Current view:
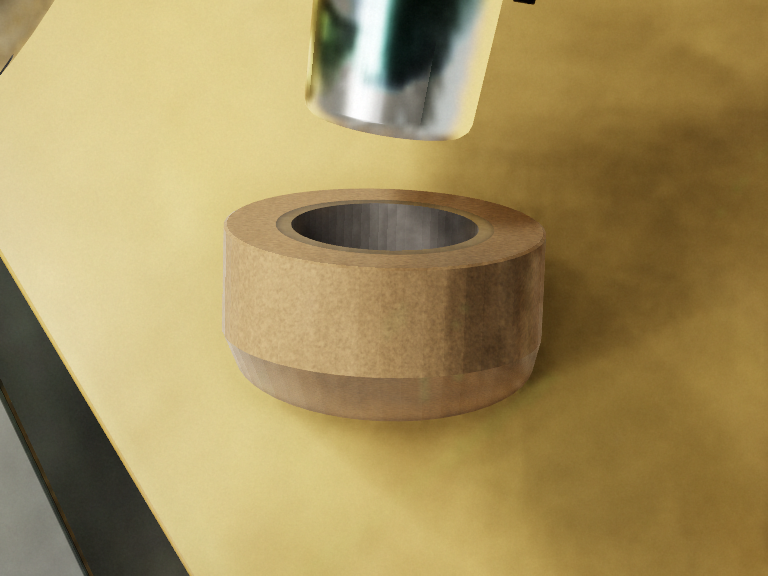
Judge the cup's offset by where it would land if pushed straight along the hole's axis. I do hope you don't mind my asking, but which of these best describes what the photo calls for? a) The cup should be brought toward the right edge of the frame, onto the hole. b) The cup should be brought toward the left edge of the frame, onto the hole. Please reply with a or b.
a
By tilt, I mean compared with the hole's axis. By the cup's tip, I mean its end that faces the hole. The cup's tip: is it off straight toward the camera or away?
Toward, by 3°.
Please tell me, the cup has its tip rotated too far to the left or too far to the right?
Too far to the left.
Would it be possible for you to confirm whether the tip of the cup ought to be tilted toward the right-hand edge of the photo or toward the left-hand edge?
It ought to be tilted toward the right-hand edge.
